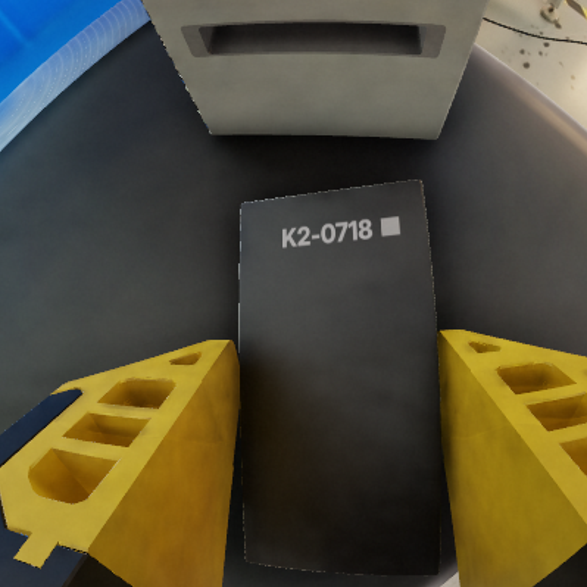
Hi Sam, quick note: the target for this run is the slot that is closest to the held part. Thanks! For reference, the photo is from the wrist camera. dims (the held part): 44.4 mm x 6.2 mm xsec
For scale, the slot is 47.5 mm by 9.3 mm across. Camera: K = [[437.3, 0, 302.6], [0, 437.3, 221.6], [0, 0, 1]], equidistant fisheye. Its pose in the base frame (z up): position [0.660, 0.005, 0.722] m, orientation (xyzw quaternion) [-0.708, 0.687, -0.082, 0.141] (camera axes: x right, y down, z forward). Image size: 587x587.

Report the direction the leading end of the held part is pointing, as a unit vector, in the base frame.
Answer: [1.00, 0.07, 0.00]
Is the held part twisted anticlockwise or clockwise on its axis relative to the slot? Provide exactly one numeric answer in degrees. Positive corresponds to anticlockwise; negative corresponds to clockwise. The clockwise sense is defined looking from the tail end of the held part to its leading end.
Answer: 13
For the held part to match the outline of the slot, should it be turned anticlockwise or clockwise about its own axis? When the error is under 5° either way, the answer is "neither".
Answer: Clockwise
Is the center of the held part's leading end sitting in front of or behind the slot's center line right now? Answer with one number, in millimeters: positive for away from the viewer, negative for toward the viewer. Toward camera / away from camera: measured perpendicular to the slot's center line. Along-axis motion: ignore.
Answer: 27
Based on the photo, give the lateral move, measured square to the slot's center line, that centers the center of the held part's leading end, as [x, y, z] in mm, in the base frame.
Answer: [0.1, 4.0, 27.7]
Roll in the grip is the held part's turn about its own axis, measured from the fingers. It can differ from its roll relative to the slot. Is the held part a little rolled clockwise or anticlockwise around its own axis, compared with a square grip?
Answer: Anticlockwise
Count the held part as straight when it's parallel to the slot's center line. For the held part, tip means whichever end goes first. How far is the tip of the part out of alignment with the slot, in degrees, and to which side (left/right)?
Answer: 5 degrees, left
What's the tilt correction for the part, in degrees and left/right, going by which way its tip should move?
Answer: 5° right
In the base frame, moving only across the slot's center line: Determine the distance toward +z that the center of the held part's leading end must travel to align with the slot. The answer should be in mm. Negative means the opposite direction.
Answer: 28
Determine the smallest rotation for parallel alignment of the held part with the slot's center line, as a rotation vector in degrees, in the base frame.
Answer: [0, 0, -5]
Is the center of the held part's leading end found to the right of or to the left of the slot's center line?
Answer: Right
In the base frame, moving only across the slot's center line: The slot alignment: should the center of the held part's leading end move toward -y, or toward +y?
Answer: +y
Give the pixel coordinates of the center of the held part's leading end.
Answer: [329, 194]
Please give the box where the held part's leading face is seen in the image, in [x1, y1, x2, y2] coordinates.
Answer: [239, 177, 422, 210]
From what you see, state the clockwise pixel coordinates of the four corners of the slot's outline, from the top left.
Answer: [197, 27], [427, 26], [421, 55], [208, 54]
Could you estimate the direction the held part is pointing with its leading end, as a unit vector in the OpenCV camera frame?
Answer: [-0.02, -0.95, 0.31]
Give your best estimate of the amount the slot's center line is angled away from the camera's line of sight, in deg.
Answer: 48°
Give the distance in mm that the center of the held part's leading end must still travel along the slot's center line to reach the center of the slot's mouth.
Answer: 25 mm
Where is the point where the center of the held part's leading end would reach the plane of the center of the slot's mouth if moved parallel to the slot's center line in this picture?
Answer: [333, 108]
